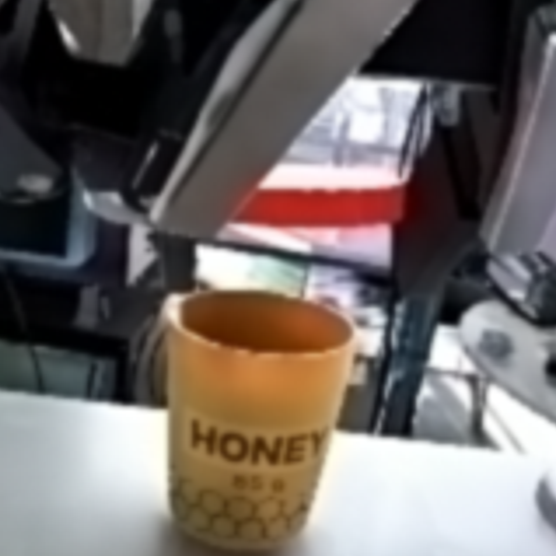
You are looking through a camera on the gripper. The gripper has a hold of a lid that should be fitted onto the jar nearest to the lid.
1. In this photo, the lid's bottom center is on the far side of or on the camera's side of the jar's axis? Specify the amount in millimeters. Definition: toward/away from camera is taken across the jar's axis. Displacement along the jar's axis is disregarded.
Unclear from this view: somewhere between 7.0 mm to the camera's side and 4.0 mm to the far side. I'd look again from closer, or from another side.
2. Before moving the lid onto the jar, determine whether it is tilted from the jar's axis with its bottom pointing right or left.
right
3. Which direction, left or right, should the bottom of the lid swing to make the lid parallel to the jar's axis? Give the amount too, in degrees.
6° left
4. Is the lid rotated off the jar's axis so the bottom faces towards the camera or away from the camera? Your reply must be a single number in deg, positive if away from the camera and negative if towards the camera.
-3
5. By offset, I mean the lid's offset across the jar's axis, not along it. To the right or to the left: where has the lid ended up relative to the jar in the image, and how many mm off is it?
To the right, 3.3 mm
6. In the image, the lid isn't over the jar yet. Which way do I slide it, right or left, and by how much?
Left, 3.3 mm
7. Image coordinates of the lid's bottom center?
[291, 209]
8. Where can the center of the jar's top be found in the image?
[263, 318]
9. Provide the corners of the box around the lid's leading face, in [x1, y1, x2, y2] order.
[177, 194, 404, 229]
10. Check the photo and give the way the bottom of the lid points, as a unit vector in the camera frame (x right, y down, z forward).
[0.03, 0.93, 0.37]
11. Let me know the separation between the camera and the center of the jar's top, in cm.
18.6 cm
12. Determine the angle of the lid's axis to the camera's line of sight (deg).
81
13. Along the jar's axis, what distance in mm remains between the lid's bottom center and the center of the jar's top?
26.2 mm
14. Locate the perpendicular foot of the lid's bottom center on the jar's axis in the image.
[276, 207]
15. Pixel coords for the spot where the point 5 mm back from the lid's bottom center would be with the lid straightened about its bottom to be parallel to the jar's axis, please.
[294, 187]
